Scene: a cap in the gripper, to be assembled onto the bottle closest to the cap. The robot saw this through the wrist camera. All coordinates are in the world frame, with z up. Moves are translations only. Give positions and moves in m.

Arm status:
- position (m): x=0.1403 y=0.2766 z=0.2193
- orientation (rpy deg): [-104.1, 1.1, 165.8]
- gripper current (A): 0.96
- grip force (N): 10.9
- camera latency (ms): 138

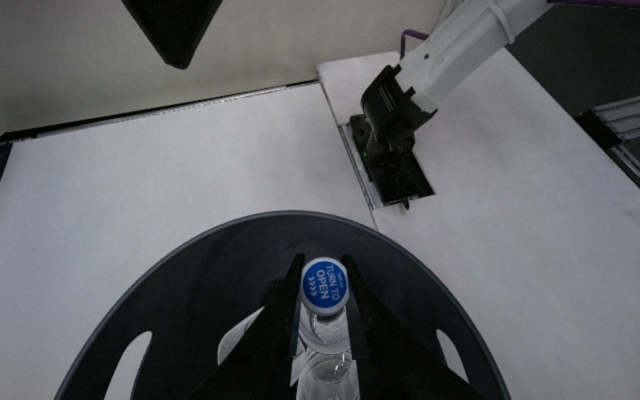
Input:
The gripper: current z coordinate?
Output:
0.2193
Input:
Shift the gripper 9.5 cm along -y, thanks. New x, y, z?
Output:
x=0.1403 y=0.1816 z=0.2193
